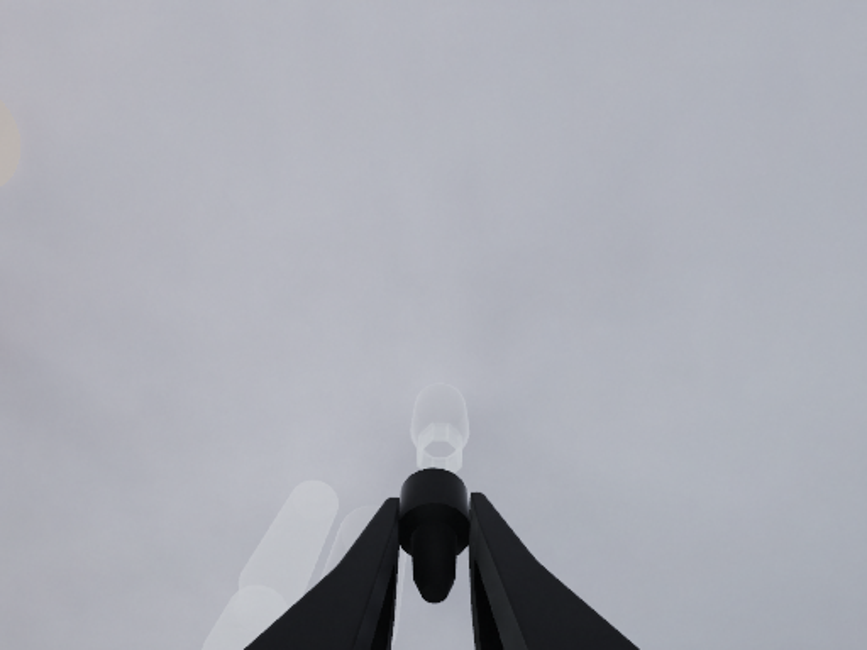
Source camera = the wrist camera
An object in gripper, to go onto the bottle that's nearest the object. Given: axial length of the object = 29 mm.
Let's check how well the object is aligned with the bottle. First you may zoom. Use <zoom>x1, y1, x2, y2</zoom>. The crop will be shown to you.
<zoom>290, 320, 560, 590</zoom>
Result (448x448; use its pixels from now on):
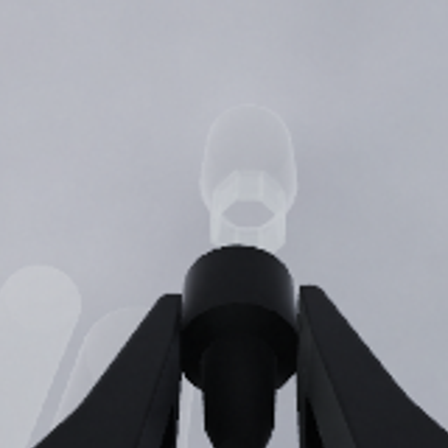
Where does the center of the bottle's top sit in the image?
(247, 228)
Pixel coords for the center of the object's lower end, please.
(238, 290)
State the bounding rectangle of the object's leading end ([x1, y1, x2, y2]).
[182, 244, 294, 334]
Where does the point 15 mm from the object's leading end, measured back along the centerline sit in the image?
(237, 363)
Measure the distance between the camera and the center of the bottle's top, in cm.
13.2 cm
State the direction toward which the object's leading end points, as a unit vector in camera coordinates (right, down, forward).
[0.01, -0.32, 0.95]
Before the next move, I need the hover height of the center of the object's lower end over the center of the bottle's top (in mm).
10.1
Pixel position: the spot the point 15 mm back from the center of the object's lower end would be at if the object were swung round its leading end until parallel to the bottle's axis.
(236, 348)
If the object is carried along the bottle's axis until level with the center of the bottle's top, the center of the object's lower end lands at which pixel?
(239, 259)
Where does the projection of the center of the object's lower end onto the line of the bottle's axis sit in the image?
(247, 257)
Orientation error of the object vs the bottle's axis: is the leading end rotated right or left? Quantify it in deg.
1 degree left
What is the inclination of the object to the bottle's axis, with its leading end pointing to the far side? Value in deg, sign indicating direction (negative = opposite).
-10
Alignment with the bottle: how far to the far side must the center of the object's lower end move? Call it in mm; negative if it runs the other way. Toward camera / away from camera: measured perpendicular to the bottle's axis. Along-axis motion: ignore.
-5.9
